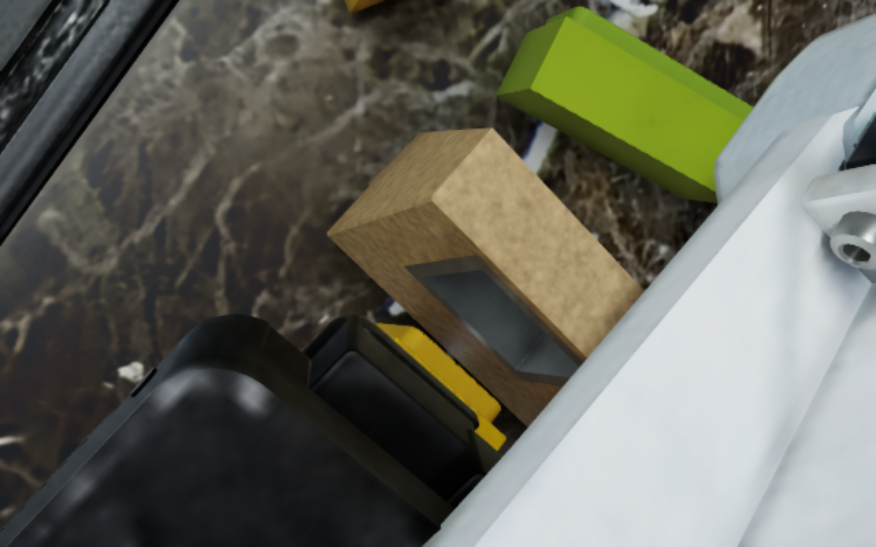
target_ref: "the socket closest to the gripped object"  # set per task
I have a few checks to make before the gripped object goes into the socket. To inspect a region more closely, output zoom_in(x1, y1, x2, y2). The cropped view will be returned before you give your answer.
zoom_in(300, 160, 640, 500)
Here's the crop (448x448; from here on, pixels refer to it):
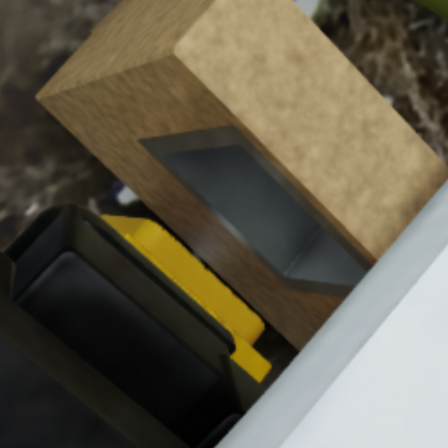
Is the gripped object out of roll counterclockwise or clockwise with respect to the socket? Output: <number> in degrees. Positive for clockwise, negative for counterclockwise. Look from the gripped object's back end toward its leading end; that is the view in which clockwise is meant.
+1
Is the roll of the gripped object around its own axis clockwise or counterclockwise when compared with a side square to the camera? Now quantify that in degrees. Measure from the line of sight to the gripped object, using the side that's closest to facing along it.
Clockwise, 21 deg
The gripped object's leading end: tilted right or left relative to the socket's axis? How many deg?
Left, 1 deg
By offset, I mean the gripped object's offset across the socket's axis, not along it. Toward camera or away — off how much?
4.3 mm away from the camera.
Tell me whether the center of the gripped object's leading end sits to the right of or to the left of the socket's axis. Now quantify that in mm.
Left, 5.5 mm
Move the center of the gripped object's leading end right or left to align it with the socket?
Right
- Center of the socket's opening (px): (265,217)
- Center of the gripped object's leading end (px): (180,268)
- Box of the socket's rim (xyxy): [159, 144, 384, 290]
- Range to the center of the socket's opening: 18.1 cm
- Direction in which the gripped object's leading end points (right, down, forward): [0.61, -0.74, 0.28]
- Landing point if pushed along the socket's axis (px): (234,202)
